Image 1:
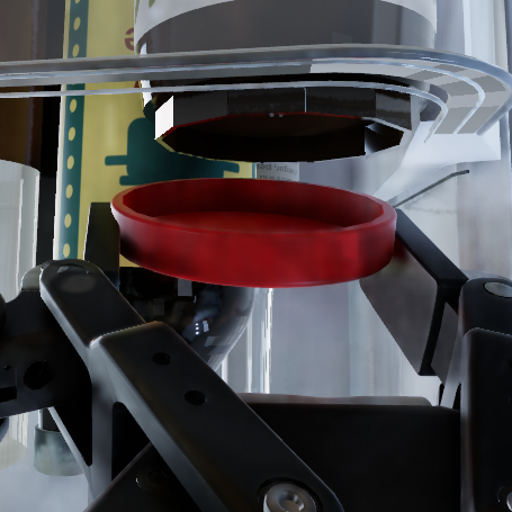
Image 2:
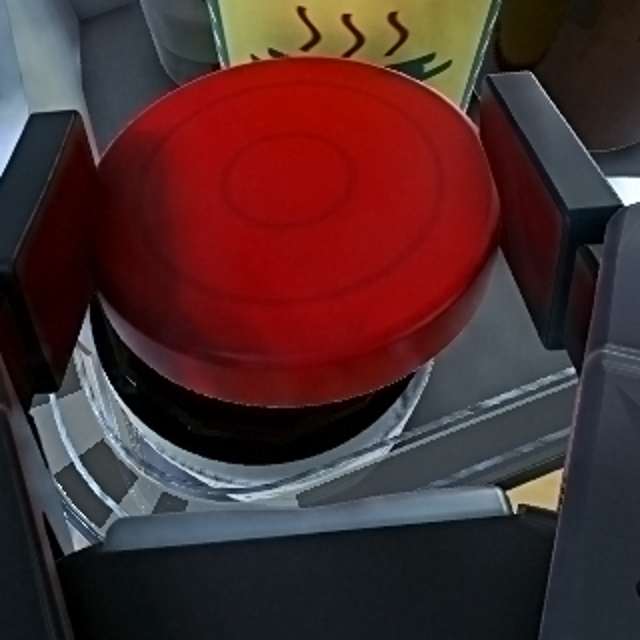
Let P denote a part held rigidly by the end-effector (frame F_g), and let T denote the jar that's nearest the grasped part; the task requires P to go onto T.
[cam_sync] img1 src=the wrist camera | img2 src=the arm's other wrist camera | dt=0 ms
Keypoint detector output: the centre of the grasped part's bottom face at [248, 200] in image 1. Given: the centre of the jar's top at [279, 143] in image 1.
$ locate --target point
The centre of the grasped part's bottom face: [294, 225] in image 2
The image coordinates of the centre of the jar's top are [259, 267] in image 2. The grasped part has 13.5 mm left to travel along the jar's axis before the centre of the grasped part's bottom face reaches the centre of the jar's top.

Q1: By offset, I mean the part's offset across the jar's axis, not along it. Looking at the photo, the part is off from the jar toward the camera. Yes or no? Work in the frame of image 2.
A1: No

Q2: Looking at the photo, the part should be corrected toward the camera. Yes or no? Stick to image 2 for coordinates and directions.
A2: Yes

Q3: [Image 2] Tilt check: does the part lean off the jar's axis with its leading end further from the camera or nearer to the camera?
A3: Nearer

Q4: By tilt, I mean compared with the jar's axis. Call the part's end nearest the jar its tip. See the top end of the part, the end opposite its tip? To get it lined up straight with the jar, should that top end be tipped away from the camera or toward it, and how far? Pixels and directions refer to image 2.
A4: Toward the camera, 18.4 degrees.

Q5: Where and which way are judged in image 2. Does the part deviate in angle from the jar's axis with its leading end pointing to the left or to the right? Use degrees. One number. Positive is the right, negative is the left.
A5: 1.6

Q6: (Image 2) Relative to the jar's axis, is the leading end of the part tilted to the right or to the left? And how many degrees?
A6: Right, 1.6 degrees
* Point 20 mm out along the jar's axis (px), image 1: [278, 229]
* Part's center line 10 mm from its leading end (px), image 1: [247, 242]
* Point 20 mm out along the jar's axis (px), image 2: [250, 222]
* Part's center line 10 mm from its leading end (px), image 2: [288, 182]
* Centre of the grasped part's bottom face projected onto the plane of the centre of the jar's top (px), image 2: [296, 255]
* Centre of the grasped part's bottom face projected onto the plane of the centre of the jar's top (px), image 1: [249, 143]

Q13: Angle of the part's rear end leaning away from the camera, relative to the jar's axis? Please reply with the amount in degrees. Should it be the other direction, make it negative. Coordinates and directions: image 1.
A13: 18.5

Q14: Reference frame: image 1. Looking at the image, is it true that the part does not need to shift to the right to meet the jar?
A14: No

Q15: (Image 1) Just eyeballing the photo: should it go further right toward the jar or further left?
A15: It should go further right.
